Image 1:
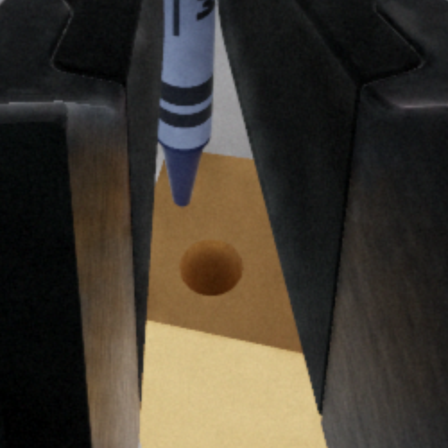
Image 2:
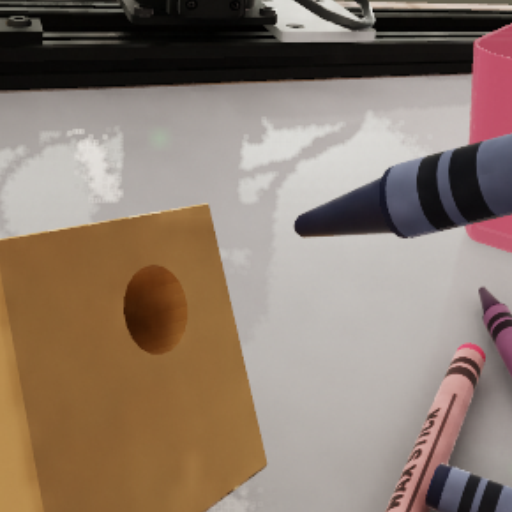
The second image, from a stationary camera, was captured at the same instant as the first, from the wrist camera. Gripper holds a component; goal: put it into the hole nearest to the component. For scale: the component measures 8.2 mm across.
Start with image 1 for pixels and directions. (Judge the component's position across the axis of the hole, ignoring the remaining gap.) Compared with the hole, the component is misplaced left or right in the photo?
Left

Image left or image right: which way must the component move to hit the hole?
Image right

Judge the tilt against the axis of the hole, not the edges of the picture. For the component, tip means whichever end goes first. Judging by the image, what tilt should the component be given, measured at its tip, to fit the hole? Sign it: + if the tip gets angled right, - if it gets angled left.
7°

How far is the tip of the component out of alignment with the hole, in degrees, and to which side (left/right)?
7 degrees, left

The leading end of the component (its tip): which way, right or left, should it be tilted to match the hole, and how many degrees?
Right, 7°

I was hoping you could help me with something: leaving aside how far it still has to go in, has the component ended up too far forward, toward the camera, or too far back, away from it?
forward

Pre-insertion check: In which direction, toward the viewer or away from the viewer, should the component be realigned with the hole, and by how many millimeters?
Away from the viewer, 3.3 mm
